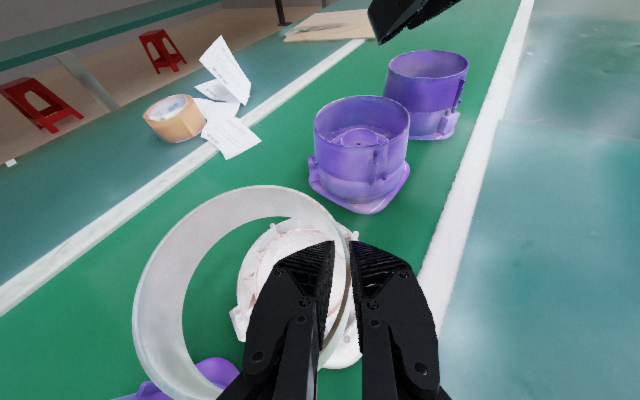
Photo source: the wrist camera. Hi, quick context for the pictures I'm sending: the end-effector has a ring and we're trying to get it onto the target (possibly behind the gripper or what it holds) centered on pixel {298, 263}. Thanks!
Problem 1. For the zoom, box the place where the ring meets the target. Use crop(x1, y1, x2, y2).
crop(110, 130, 380, 400)
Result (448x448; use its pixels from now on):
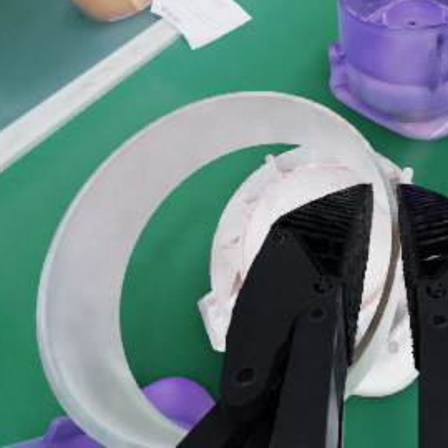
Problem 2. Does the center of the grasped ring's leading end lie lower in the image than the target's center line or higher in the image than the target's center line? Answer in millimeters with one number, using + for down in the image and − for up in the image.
23
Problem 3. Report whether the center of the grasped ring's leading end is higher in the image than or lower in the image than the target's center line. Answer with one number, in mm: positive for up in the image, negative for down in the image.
-23
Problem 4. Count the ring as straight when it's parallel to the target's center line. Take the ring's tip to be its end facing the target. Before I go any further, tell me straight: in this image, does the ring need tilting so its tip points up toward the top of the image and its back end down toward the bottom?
No
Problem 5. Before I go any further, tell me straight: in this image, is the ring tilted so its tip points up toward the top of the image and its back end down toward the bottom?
Yes
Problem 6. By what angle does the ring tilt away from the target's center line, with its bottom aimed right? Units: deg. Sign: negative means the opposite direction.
-5
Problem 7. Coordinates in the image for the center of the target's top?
(312, 222)
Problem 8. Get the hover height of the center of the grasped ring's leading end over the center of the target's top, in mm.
17
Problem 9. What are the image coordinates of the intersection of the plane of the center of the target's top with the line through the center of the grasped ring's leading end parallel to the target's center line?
(271, 269)
